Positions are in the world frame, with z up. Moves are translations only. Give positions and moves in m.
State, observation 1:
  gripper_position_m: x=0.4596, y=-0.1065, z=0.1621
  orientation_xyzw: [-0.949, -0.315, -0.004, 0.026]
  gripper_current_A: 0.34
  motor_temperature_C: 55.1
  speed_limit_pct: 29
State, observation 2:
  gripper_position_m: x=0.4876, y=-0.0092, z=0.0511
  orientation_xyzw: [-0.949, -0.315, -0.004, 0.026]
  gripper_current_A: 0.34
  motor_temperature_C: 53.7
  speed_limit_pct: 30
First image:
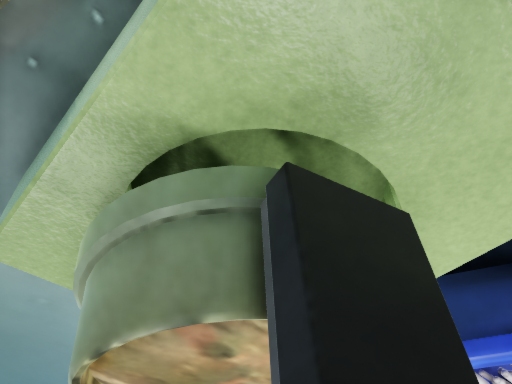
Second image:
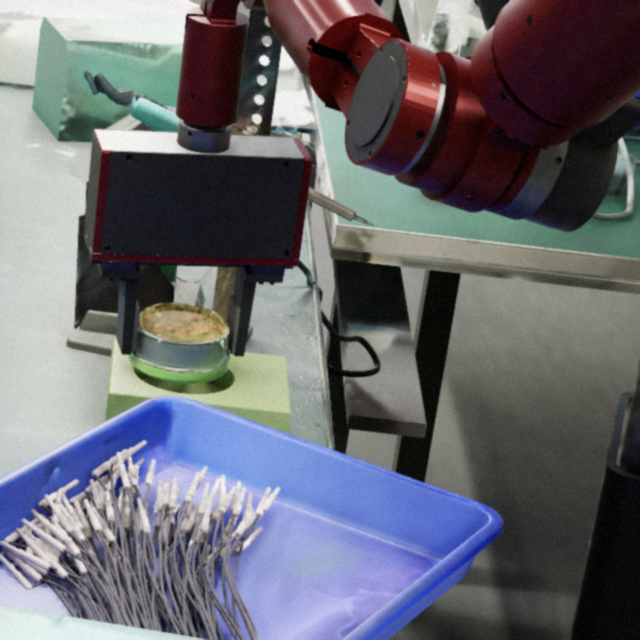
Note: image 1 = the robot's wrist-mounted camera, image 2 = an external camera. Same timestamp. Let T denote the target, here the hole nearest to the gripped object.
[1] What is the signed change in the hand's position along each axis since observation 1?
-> x=0.0280, y=0.0973, z=-0.1110
